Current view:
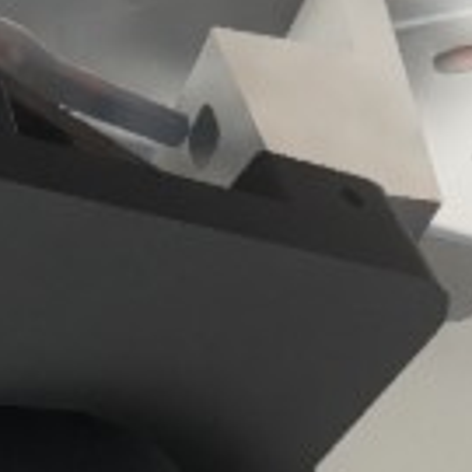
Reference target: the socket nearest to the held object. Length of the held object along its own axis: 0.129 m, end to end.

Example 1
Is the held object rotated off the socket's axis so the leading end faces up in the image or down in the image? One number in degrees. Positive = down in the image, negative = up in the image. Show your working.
Leading end at (184, 133)
30 mm back along its center line: (27, 68)
If it were straight, that would be at (17, 109)
The difference has a component of 41.3 px up in the image
At about 6.21 px/mm, that's 41.3 / 6.21 = 6.7 mm
Its rear end leans asin(6.7 / 30) = 13° that way, so its leading end points down in the image
So: 13
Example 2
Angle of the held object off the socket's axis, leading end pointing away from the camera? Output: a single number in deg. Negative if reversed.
-1
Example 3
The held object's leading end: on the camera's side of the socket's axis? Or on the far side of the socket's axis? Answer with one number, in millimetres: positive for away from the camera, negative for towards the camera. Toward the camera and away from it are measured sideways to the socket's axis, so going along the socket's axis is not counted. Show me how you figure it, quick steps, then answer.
Leading end at (184, 133), socket at (203, 137)
Gap along the axis ≈ 2.9 mm
Pushed straight in, it lands at (199, 135)
Its miss has a component of 4.1 px away from the camera
Scale that way ≈ 2.6 px/mm
Offset = 4.1 / 2.6 = 1.6 mm
So: 1.6
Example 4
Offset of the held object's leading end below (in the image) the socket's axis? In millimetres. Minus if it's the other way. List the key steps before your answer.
Leading end at (184, 133), socket at (203, 137)
Gap along the axis ≈ 2.9 mm
Pushed straight in, it lands at (199, 135)
Its miss has a component of 1.0 px up in the image
Scale that way ≈ 5.94 px/mm
Offset = 1.0 / 5.94 = 0.2 mm
So: -0.2
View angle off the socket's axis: 64°
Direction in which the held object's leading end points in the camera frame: [0.87, 0.39, 0.31]
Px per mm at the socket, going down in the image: 6.0
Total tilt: 13°
